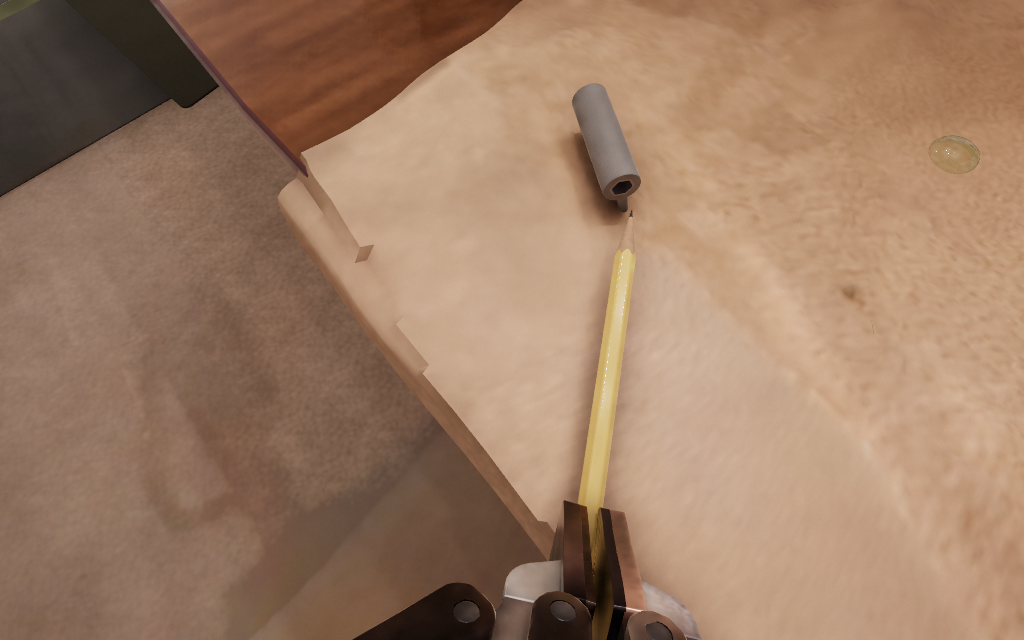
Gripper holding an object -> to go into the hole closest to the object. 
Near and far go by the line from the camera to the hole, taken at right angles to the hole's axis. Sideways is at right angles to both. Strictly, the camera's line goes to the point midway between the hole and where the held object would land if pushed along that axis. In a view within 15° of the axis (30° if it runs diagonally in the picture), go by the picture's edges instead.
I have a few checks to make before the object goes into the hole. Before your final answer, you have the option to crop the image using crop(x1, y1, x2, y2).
crop(540, 130, 700, 290)
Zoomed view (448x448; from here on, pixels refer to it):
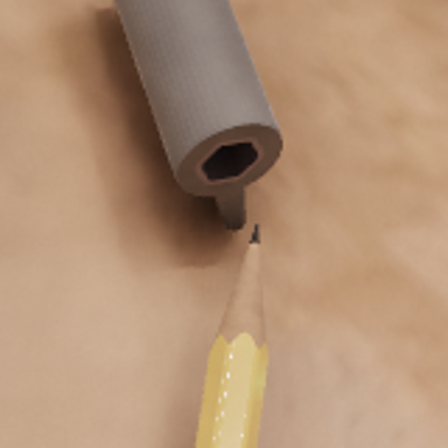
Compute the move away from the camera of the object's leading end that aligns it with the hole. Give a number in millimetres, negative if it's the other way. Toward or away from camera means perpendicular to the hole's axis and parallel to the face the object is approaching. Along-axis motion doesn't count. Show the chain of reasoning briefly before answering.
Leading end at [257, 224], hole at [229, 161]
Gap along the axis ≈ 13.9 mm
Pushed straight in, it lands at [227, 142]
Its miss has a component of 18.2 px toward the camera
Scale that way ≈ 4.1 px/mm
Offset = 18.2 / 4.1 = 4.4 mm
So: 4.4
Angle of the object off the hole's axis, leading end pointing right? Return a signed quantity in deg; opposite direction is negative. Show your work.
Leading end at [257, 224]
30 mm back along its center line: [229, 421]
If it were straight, that would be at [328, 417]
The difference has a component of 94.1 px left
At about 8.24 px/mm, that's 94.1 / 8.24 = 11.4 mm
Its tail end leans asin(11.4 / 30) = 22° that way, so its leading end points right
So: 22
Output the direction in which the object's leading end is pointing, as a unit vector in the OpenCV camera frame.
[0.21, -0.91, 0.35]
